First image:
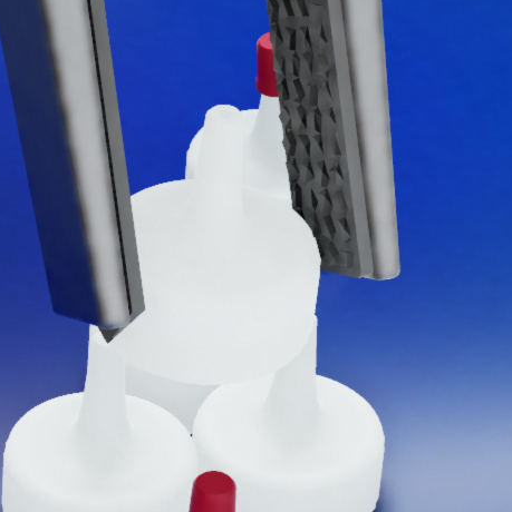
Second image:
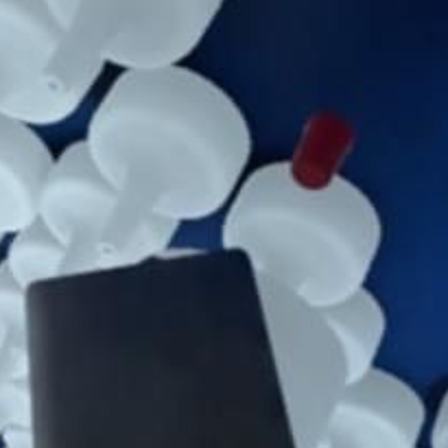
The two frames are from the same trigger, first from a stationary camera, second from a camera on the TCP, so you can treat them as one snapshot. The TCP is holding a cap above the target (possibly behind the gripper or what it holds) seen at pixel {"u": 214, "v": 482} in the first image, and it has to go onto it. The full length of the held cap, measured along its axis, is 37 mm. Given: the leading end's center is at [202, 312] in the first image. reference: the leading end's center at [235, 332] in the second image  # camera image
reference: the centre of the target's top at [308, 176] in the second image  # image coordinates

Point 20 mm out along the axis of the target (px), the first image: [223, 383]
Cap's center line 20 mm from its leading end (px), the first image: [214, 208]
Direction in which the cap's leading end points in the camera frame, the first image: [-0.07, 0.74, 0.67]
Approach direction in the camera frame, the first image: [-0.04, 0.77, 0.64]
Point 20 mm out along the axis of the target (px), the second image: [262, 272]
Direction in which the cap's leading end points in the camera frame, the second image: [0.44, -0.78, 0.45]
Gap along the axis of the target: 33.5 mm
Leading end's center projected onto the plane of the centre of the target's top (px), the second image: [317, 161]
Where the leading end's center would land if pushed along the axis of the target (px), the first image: [189, 482]
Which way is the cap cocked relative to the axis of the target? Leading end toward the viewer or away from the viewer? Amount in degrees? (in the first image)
3° away
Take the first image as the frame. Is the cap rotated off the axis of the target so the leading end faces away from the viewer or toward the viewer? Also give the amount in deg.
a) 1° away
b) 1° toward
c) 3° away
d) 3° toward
c
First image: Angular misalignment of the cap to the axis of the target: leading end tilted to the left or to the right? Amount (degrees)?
1° left
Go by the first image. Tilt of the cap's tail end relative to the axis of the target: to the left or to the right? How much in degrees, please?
1° right
